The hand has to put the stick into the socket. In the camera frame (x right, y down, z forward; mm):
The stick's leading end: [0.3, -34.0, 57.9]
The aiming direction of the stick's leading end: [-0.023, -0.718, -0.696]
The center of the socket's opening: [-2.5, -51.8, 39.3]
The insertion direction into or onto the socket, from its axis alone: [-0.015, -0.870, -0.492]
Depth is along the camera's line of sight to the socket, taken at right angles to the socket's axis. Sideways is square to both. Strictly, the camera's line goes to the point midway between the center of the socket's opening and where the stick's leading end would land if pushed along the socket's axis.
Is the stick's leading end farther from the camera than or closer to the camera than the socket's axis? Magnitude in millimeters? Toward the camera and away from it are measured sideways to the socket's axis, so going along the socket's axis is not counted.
7.3 mm farther

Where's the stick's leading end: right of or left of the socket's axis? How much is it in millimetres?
2.5 mm right

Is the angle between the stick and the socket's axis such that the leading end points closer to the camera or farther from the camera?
closer

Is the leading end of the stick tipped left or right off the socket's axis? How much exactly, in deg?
1 degree left
